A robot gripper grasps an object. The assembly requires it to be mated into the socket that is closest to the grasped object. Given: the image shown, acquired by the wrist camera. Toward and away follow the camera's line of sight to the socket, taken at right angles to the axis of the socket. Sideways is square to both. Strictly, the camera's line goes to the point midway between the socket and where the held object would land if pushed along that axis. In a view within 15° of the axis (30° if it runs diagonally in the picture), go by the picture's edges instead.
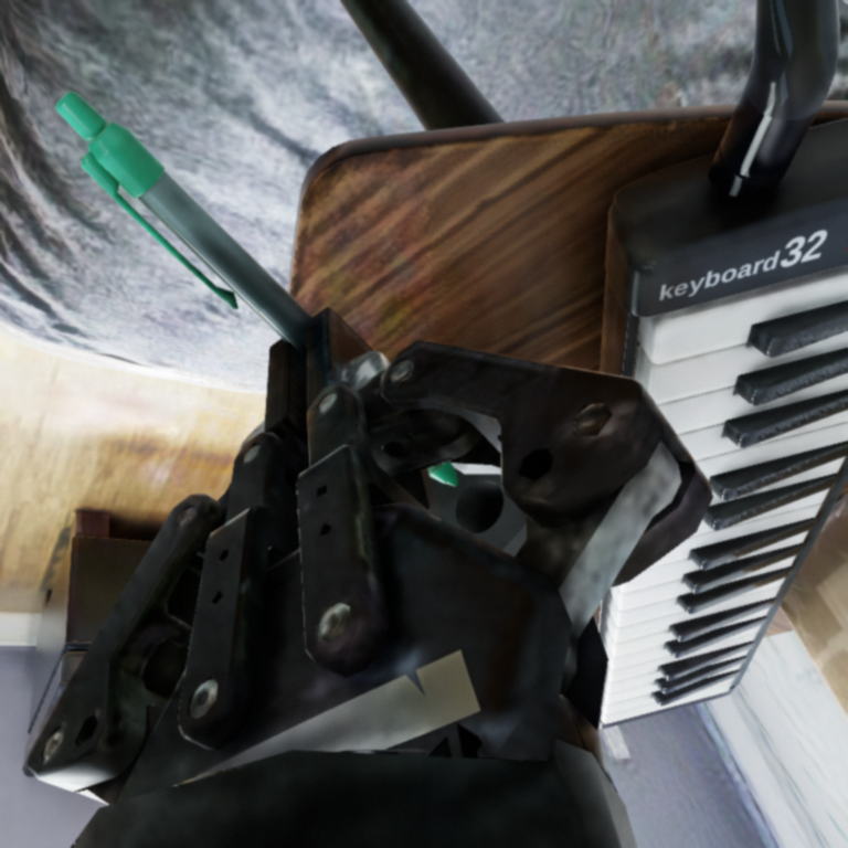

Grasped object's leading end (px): [456, 483]
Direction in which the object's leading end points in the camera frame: [0.58, 0.59, 0.55]
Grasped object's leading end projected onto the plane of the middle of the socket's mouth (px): [462, 487]
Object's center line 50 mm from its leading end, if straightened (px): [348, 413]
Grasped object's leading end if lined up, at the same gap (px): [473, 502]
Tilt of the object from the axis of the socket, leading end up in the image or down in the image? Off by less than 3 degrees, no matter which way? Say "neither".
Down
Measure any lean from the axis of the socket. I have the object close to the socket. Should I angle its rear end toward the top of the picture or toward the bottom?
Bottom
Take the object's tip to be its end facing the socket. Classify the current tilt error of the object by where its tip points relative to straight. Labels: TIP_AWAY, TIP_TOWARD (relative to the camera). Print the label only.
TIP_TOWARD
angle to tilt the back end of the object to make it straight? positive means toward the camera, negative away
+10°
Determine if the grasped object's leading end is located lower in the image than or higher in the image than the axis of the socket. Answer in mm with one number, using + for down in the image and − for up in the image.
-2.0
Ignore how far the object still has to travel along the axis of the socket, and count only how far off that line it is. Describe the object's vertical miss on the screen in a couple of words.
Too far up
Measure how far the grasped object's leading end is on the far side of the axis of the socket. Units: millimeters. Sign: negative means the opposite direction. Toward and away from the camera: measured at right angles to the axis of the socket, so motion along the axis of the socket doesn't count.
9.5
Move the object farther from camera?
No
